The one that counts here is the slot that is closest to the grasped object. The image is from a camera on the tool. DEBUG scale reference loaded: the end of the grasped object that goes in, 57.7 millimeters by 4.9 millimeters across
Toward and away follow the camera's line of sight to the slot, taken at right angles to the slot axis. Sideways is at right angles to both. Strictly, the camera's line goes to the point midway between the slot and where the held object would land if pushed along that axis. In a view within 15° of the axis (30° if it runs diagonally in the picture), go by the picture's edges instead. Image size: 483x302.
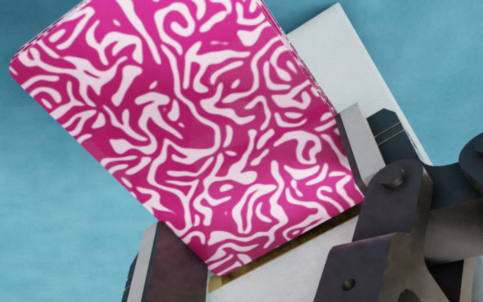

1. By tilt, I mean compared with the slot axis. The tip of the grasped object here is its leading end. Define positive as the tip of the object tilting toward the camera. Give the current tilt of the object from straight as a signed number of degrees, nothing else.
3
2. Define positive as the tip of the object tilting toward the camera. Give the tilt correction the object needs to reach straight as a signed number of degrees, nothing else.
-3
